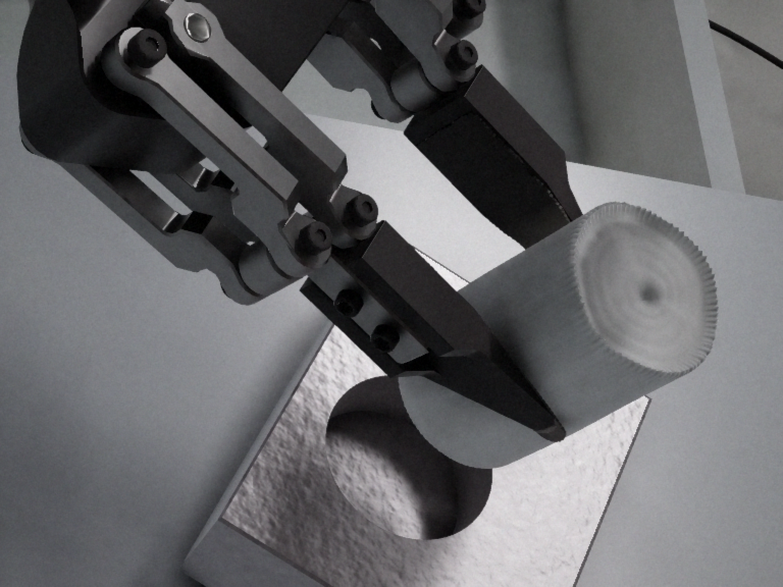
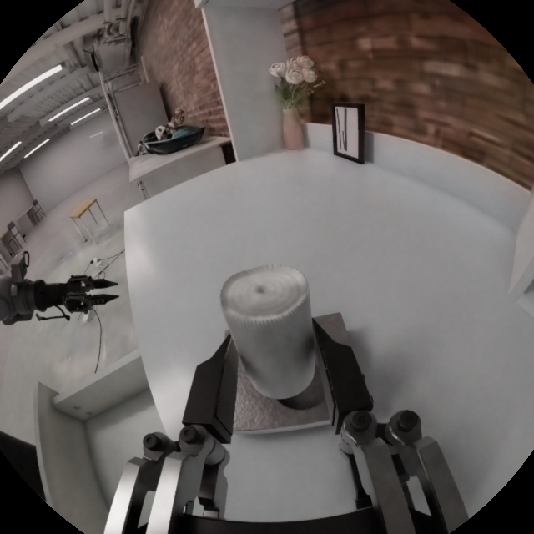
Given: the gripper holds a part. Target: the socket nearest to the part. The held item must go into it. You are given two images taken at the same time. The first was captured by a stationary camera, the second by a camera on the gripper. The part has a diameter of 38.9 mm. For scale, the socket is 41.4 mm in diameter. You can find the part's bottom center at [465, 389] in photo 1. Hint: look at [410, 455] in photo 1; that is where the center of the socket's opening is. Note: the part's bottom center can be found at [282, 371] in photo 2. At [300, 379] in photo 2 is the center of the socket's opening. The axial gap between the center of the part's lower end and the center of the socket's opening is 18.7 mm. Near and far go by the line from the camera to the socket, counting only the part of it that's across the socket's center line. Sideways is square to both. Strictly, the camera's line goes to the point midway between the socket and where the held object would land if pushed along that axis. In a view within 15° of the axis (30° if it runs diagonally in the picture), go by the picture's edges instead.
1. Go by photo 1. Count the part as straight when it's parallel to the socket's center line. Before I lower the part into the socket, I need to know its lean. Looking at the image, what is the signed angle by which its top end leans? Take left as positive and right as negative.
-11.3°
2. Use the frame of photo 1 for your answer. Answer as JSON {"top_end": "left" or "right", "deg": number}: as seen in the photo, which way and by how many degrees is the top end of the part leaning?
{"top_end": "right", "deg": 11.3}
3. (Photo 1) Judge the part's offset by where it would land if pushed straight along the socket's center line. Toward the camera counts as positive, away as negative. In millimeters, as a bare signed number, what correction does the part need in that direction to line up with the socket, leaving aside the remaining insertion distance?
10.4
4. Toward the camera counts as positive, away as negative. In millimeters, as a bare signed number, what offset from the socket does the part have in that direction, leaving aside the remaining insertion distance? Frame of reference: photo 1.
-10.4
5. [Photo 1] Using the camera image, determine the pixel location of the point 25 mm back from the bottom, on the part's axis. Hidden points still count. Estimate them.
[532, 351]
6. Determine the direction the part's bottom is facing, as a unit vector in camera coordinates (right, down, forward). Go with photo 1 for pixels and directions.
[-0.54, 0.36, 0.76]
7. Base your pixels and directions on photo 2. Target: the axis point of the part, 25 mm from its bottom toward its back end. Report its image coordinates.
[276, 346]
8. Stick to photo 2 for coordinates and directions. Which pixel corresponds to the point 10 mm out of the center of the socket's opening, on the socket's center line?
[300, 375]
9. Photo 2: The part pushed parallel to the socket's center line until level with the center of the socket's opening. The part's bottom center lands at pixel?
[284, 380]
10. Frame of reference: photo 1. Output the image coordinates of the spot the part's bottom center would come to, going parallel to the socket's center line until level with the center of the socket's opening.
[432, 424]
